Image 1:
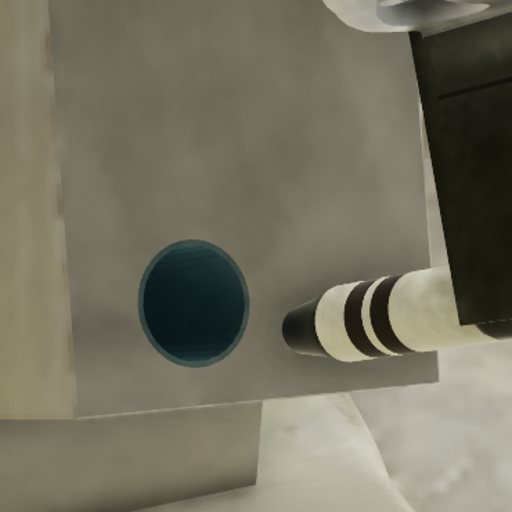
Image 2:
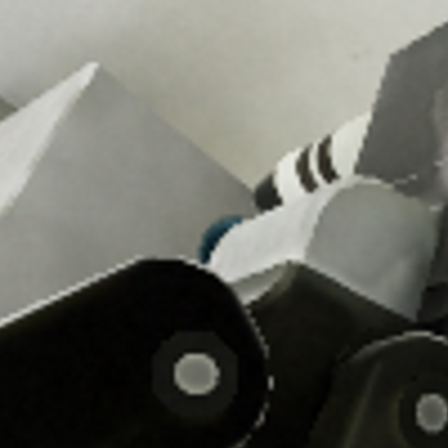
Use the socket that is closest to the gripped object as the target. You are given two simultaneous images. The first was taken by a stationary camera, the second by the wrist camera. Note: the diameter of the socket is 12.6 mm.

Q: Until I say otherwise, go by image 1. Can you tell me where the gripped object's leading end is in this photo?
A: (295, 331)
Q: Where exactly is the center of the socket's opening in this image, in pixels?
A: (194, 303)
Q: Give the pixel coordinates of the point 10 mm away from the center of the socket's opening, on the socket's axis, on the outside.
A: (242, 299)
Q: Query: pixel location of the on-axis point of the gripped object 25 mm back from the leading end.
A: (450, 306)
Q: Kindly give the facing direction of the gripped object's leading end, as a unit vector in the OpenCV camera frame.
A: [-0.58, 0.10, 0.81]
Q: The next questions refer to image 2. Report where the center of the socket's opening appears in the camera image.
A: (240, 264)
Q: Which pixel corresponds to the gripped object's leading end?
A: (265, 199)
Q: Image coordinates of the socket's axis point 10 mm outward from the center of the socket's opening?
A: (285, 248)
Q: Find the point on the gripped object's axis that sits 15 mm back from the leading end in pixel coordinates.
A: (330, 168)
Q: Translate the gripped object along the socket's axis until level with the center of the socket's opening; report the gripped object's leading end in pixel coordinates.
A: (218, 218)
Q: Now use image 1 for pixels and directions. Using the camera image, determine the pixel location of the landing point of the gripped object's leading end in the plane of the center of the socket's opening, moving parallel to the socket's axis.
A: (244, 334)
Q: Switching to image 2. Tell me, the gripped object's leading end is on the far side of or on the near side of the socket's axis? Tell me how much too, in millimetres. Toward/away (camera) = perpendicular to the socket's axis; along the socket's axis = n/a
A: near side, 0.6 mm
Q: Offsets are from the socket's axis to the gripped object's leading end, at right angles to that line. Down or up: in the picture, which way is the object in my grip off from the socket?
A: up
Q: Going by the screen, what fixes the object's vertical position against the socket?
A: Bring it lower
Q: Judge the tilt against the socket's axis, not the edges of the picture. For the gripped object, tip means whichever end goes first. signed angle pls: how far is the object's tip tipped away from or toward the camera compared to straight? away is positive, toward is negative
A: +5°
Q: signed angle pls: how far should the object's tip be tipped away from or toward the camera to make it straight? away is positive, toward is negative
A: -5°
